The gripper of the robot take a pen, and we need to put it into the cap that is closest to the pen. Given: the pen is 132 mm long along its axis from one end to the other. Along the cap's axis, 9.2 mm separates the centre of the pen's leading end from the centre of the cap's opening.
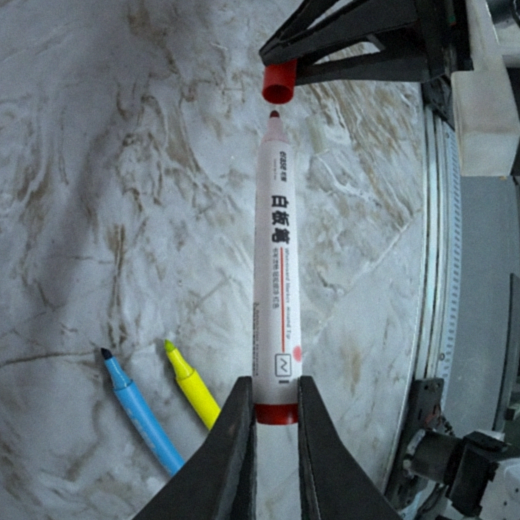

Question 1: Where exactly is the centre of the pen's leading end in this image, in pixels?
(274, 111)

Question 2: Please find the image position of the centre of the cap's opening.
(277, 94)

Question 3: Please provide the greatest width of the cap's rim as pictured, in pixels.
27 px

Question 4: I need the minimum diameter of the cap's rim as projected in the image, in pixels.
18 px

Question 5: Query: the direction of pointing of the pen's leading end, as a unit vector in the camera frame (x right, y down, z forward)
[-0.01, -0.92, 0.39]

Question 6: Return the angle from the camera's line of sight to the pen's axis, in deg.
42°

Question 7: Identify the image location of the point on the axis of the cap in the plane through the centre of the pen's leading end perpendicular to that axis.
(276, 107)

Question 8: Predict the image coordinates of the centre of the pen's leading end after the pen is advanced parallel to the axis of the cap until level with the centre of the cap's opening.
(275, 97)

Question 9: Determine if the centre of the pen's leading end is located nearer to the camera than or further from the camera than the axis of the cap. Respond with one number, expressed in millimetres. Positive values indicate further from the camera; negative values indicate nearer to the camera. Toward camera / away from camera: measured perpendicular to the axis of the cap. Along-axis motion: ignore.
2.5

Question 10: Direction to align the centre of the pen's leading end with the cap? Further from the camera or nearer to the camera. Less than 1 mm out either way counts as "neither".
nearer

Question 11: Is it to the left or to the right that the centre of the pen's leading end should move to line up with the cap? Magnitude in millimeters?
right, 0.8 mm

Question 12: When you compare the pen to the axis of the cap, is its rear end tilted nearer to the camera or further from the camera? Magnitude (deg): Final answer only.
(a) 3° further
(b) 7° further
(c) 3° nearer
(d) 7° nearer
d

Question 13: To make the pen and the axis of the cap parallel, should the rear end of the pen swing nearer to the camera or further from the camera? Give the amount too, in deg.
further, 7°

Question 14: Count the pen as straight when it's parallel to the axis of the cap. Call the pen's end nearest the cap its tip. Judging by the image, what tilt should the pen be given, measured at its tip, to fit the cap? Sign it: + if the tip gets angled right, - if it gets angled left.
4°

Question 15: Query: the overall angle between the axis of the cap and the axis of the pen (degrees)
7°
